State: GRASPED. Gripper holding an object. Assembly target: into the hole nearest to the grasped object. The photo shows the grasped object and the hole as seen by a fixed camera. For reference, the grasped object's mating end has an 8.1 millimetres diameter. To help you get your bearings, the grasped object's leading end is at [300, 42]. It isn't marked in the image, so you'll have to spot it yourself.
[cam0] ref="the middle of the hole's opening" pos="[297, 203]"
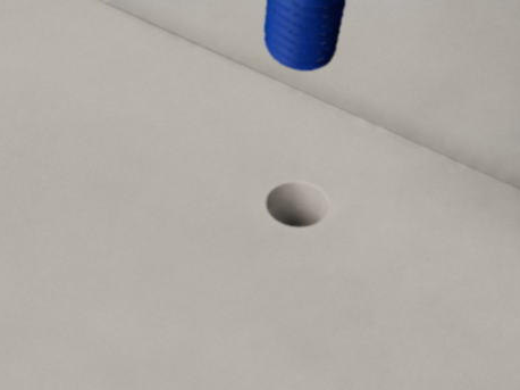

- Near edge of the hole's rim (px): [298, 225]
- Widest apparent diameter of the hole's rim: 61 px
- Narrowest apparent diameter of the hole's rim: 43 px
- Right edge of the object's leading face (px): [335, 47]
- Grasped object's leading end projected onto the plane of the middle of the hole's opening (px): [302, 233]
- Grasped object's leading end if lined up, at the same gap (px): [293, 9]
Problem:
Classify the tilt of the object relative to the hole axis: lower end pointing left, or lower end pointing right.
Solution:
Left
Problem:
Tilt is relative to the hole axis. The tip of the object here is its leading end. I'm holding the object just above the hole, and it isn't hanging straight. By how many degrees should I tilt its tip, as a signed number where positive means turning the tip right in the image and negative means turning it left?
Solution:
7°
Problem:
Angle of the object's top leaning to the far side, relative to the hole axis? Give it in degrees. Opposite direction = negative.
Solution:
-12
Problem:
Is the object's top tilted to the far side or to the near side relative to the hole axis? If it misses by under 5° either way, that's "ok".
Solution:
Near side
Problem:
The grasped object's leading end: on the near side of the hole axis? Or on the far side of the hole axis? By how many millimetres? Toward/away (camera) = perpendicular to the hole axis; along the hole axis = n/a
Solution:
Near side, 5.9 mm
